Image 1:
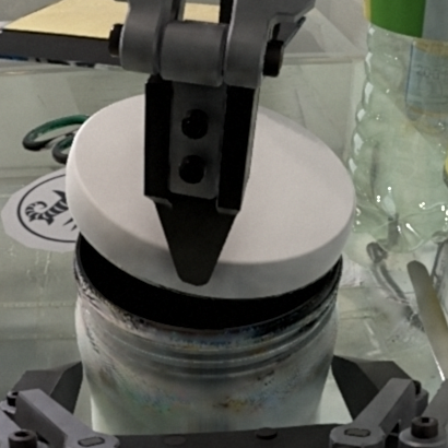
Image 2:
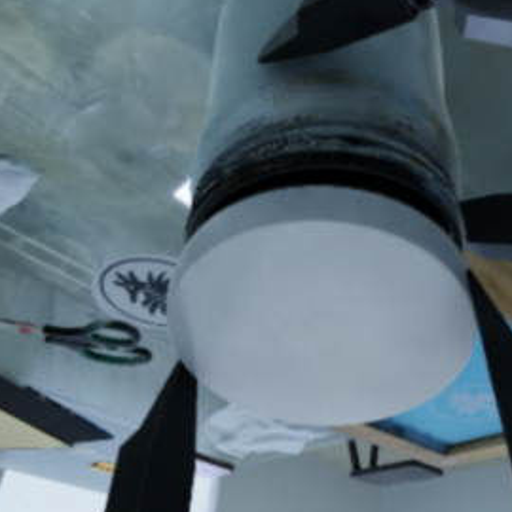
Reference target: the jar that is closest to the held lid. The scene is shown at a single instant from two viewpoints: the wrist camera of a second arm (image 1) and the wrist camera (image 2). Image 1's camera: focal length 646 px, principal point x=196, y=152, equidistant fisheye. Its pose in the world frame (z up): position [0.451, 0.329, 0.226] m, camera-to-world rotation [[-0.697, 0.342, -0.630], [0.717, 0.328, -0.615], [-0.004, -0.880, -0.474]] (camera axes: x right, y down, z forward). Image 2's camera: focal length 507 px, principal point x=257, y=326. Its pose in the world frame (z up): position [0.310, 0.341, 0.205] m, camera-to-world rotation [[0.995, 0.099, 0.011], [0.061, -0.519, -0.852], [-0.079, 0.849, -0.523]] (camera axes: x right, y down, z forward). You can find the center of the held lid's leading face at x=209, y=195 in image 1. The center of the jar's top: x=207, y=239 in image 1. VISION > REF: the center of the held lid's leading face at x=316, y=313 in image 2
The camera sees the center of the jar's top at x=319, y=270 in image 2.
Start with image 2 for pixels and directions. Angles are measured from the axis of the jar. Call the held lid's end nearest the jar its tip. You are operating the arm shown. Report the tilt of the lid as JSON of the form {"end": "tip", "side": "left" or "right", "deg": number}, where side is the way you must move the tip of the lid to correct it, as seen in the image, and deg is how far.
{"end": "tip", "side": "left", "deg": 2}
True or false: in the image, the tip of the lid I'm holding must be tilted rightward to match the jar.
False
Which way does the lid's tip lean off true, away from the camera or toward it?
Away
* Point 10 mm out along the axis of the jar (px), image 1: x=208, y=213
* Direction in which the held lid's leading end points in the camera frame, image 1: [-0.17, 0.82, 0.55]
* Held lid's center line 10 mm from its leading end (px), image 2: x=315, y=338
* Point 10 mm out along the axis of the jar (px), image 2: x=319, y=296
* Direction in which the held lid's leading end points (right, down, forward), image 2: [0.12, -0.73, 0.68]
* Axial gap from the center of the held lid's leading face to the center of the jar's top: 16.1 mm
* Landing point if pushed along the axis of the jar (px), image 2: x=317, y=270
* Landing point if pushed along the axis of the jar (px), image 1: x=209, y=238
